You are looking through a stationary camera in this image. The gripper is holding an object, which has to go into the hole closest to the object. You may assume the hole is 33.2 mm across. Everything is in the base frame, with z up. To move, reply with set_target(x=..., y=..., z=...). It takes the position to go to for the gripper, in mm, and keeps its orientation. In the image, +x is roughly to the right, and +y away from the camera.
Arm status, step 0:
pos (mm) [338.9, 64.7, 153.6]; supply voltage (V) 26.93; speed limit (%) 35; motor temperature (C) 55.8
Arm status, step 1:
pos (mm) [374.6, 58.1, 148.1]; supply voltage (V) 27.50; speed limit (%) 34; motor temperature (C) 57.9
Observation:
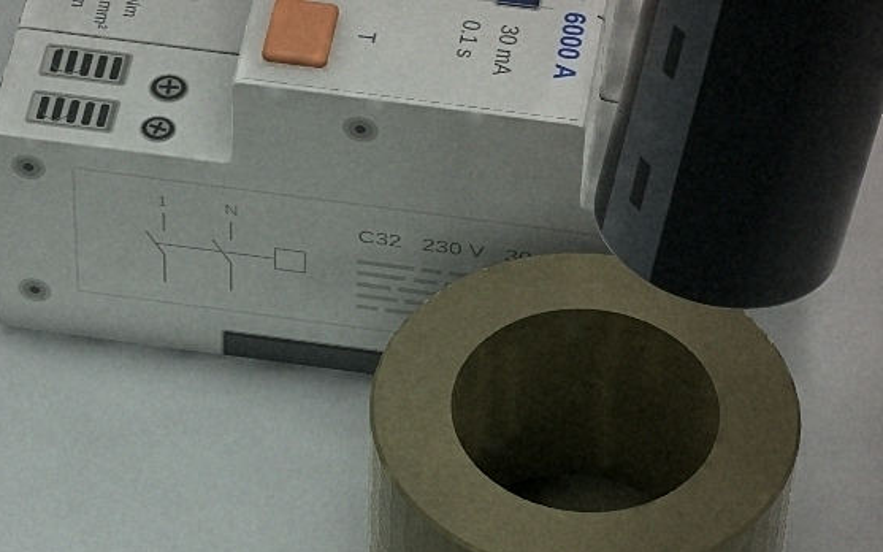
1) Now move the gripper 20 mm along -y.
set_target(x=374.6, y=38.1, z=148.1)

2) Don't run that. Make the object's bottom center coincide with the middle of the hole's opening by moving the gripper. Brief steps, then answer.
Now at [374.6, 58.1, 148.1]
Move by [-13.7, -3.3, -30.2]
x: 374.6 - 13.7 = 360.9
y: 58.1 - 3.3 = 54.8
z: 148.1 - 30.2 = 117.9
So: set_target(x=360.9, y=54.8, z=117.9)

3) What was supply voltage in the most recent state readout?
27.50 V
